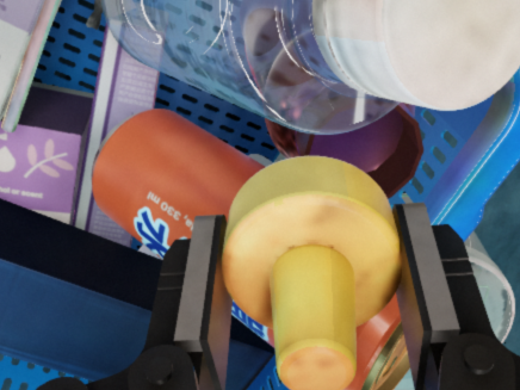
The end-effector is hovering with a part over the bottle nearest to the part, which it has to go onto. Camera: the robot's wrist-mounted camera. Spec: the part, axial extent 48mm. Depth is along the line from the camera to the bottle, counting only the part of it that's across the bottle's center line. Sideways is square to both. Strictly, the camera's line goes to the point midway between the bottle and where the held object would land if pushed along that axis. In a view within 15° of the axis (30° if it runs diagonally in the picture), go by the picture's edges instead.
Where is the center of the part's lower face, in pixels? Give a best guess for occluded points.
(309, 225)
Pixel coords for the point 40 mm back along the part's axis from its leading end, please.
(315, 342)
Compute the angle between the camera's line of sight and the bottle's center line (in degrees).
32 degrees
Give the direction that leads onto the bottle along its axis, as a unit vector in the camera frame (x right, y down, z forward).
[-0.08, -0.54, 0.84]
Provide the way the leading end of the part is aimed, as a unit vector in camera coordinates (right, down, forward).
[0.04, -0.53, 0.84]
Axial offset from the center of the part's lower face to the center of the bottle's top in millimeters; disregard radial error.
27.3 mm
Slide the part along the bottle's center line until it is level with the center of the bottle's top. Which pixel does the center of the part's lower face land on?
(295, 171)
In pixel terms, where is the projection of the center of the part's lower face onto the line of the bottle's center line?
(388, 208)
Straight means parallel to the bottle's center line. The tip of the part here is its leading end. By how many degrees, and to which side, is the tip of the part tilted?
6° to the right
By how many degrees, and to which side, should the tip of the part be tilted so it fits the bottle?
6° to the left
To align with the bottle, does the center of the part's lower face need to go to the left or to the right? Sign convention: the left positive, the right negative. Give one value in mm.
-19.9
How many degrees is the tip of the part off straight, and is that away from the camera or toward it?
3°, away from the camera
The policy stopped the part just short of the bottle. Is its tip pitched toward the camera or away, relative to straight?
Its tip is pitched away from the camera.
